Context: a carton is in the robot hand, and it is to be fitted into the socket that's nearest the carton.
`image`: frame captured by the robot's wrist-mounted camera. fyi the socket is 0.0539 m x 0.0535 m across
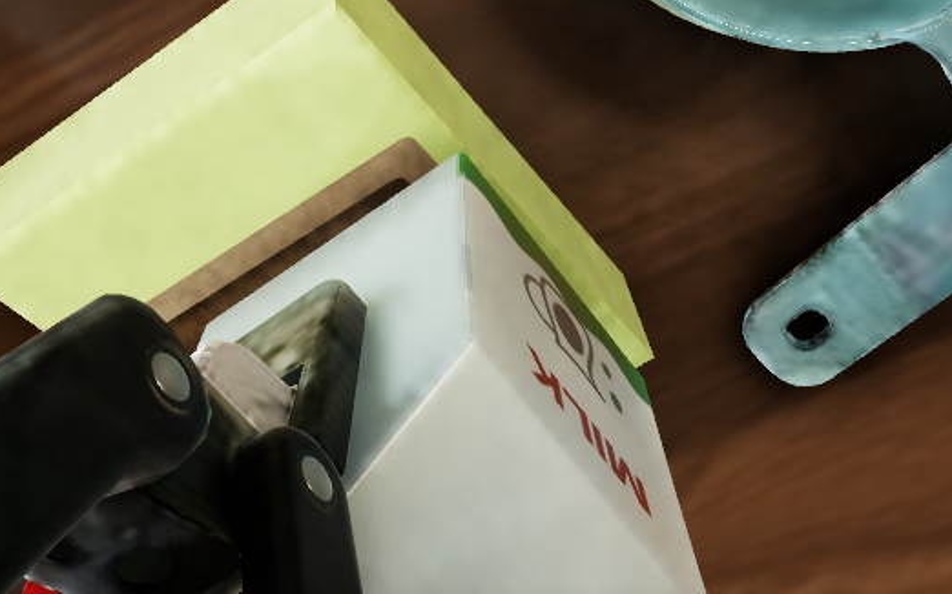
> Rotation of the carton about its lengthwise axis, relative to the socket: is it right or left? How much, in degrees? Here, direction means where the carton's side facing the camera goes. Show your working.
Across its leading end, its midline runs from (303, 430) to (558, 267)
Matched to the socket, that would run from (302, 429) to (559, 269)
So it's rolled about 1° left
So: Left, 1°
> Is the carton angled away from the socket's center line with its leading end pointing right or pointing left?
Right
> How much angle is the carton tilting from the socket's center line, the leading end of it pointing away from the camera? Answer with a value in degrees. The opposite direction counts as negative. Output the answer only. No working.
16
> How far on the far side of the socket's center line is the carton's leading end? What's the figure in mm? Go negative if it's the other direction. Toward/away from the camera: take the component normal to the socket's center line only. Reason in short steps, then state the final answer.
Leading end at (426, 352), socket at (364, 348)
Gap along the axis ≈ 10.2 mm
Pushed straight in, it lands at (419, 307)
Its miss has a component of 33.9 px towards the camera
Scale that way ≈ 4.18 px/mm
Offset = 33.9 / 4.18 = 8.1 mm
So: -8.1
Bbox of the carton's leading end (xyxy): [204, 146, 646, 530]
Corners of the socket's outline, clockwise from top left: (137, 340), (400, 173), (577, 356), (335, 488)
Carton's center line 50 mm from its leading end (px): (425, 572)
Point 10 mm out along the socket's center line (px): (369, 393)
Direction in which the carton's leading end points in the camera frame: [0.02, -0.37, 0.93]
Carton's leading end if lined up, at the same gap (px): (369, 394)
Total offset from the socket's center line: 12.9 mm
